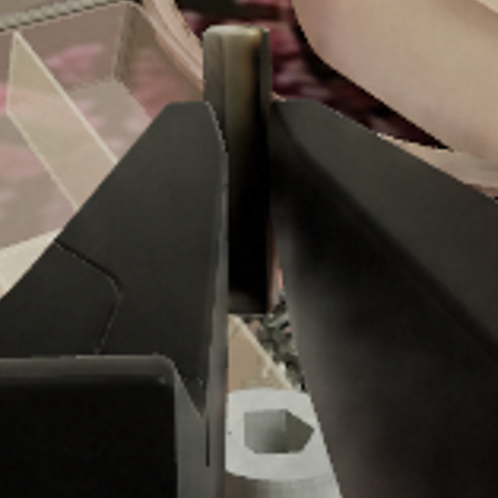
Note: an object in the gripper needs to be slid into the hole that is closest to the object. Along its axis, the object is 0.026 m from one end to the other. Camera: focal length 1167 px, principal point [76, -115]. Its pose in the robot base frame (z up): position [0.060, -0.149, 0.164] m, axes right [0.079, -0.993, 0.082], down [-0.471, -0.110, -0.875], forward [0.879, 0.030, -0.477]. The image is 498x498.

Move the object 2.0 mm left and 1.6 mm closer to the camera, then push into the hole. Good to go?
No. That move goes the wrong way. Swing the object's rear end 5 degrees closer to the camera, pivoting on its leading end. Move the object 2.0 mm right and 1.6 mm closer to the camera. Then guide it straight in.

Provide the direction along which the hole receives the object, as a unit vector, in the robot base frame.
[-0.39, -0.15, -0.91]

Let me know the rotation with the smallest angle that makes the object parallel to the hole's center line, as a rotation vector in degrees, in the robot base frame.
[0, -5, 1]

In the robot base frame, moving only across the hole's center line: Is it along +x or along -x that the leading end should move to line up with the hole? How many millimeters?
1.5 mm -x

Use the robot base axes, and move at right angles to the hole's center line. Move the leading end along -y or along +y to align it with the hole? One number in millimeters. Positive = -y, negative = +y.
1.8

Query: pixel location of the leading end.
[245, 306]

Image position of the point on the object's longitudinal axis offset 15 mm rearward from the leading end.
[239, 146]

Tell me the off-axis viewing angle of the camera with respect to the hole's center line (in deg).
60

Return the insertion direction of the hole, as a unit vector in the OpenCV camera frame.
[0.04, 1.00, 0.09]

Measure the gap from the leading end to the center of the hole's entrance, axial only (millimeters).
11.2

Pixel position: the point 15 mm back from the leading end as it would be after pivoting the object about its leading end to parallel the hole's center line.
[240, 150]

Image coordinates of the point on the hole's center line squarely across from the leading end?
[268, 315]

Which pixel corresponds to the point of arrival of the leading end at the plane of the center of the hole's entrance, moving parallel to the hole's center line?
[249, 421]

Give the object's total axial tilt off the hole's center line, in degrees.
5
